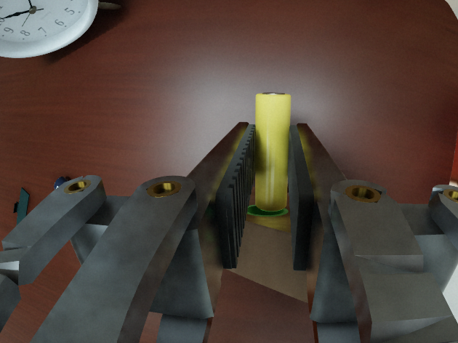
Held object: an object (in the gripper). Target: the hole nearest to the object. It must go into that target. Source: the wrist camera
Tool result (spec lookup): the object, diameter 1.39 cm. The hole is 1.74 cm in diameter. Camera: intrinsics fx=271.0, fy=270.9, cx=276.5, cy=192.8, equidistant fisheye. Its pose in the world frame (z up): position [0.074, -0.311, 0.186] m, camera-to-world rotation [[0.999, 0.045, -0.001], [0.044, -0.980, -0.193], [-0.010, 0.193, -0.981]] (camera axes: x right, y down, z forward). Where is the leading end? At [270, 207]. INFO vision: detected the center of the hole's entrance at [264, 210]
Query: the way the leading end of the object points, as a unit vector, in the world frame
[0.01, -0.98, -0.22]
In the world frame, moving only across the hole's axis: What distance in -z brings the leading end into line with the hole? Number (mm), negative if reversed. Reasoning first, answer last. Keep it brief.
Move right ≈ -2.7 mm, along [1.00, 0.00, -0.03]
Move away from the camera ≈ 2.1 mm, along [-0.03, 0.00, -1.00]
z: -2.7 × -0.03 + 2.1 × -1.0 = -2.0 mm
So: 2.0
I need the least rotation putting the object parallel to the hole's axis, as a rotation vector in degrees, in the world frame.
[-13, 0, -1]
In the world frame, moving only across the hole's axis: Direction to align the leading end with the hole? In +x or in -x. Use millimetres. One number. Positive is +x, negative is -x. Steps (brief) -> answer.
Move right ≈ -2.7 mm, along [1.00, 0.00, -0.03]
Move away from the camera ≈ 2.1 mm, along [-0.03, 0.00, -1.00]
x: -2.7 × 1.0 + 2.1 × -0.03 = -2.8 mm
So: -2.8
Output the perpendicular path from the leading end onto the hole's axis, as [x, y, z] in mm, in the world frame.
[-2.8, 0.0, -2.0]
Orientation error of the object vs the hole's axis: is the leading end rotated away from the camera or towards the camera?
away
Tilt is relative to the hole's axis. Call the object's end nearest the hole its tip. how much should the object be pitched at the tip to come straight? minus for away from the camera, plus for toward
+13°
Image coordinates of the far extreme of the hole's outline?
[265, 205]
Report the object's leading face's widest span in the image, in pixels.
29 px
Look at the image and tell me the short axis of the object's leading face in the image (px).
13 px
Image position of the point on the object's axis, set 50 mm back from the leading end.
[273, 93]
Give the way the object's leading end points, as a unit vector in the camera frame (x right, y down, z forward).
[-0.03, 0.91, 0.40]
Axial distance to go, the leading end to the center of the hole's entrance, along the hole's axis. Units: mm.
1.7 mm
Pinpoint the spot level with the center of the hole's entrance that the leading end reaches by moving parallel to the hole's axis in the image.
[270, 211]
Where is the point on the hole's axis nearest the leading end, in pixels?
[265, 206]
